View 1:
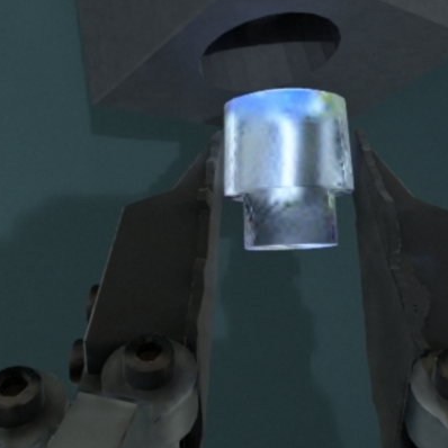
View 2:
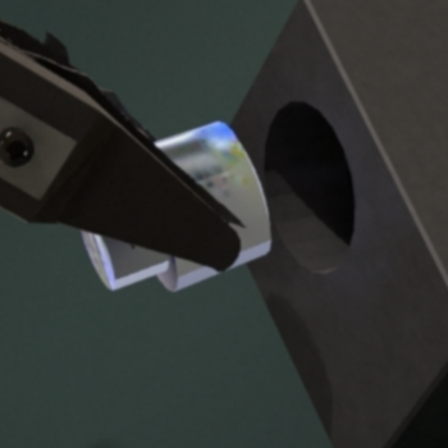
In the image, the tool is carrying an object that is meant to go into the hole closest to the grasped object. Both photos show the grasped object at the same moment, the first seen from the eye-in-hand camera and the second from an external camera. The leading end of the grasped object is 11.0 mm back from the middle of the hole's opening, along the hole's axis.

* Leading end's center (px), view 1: (284, 99)
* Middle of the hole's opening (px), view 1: (270, 54)
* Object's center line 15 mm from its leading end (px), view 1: (288, 182)
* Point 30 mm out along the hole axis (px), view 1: (311, 200)
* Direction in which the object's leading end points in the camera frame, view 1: [-0.05, -0.96, 0.28]
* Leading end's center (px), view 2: (247, 185)
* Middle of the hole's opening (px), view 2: (308, 187)
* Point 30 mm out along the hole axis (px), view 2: (142, 219)
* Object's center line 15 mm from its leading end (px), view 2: (159, 218)
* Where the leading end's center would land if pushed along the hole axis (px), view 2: (307, 174)
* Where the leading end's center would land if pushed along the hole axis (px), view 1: (270, 48)

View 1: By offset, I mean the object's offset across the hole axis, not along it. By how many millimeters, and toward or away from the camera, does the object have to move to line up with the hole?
2.1 mm away from the camera.

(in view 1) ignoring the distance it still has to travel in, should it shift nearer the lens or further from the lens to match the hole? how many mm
further from the lens, 2.1 mm

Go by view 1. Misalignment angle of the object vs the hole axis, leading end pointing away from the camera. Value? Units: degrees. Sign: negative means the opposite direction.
-12

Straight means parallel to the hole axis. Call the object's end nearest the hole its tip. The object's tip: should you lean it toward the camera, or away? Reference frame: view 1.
away

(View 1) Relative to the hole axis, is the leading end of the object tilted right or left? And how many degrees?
12° right

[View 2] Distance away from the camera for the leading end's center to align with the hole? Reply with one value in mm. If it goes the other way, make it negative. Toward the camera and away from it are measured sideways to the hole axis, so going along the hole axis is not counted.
0.6

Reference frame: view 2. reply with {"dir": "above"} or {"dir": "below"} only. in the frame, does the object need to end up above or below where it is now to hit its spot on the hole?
{"dir": "below"}

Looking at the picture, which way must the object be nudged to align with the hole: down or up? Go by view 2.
Down
